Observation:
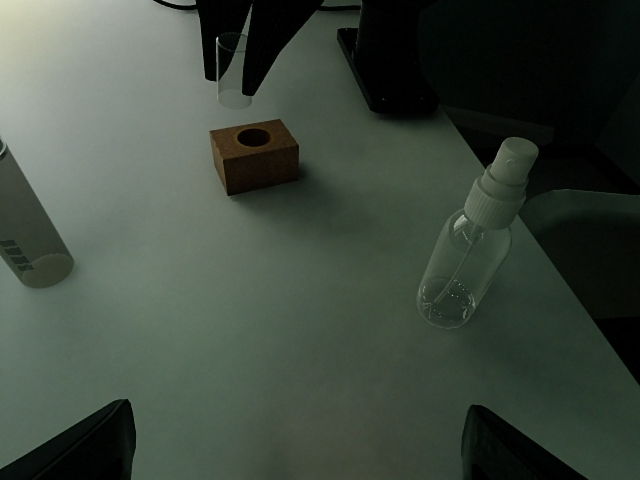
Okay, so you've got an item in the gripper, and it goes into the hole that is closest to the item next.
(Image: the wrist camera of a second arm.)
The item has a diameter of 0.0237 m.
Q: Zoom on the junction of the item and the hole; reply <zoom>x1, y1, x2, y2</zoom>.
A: <zoom>160, 20, 320, 180</zoom>
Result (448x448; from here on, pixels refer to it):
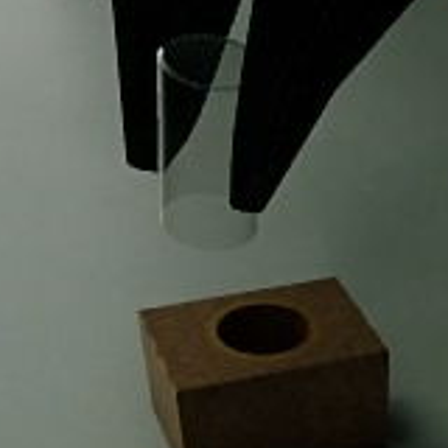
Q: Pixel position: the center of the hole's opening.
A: (263,328)
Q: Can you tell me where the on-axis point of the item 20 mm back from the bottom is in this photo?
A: (210,146)
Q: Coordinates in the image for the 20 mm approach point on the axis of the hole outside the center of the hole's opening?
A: (259,258)
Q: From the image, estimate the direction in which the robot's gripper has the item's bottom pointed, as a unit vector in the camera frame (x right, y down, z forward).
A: [-0.18, 0.60, 0.78]
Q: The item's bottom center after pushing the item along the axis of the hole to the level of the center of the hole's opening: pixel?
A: (218,317)
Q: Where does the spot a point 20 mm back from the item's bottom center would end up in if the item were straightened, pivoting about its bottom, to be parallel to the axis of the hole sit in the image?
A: (201,141)
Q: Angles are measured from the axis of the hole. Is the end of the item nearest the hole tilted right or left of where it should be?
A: left
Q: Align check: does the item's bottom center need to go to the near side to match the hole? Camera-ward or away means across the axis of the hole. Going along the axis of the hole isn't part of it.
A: Yes
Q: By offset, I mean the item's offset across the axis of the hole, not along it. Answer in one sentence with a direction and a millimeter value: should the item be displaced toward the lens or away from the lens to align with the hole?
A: It should be displaced 6.4 mm toward the lens.
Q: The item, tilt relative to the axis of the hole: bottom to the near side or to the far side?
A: Far side
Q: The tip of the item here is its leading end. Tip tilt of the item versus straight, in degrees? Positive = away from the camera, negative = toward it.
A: +6.9°
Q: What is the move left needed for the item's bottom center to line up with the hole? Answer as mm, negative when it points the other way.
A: -11.5
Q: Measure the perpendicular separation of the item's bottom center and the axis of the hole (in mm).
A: 13.2
